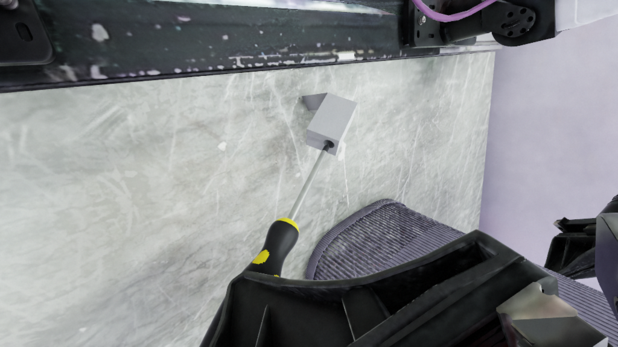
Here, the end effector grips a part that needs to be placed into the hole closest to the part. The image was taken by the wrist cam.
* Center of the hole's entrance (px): (328, 144)
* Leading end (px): (328, 144)
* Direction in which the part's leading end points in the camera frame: [0.33, -0.65, 0.68]
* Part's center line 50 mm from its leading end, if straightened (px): (308, 184)
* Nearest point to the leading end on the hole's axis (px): (328, 144)
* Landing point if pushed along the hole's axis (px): (328, 143)

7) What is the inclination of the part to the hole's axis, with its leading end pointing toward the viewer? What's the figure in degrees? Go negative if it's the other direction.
-15

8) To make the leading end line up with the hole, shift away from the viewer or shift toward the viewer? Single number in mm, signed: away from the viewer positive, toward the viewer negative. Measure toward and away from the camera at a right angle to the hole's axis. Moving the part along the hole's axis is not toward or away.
0.0

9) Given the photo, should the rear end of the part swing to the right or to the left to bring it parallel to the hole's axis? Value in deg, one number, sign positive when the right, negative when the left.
0
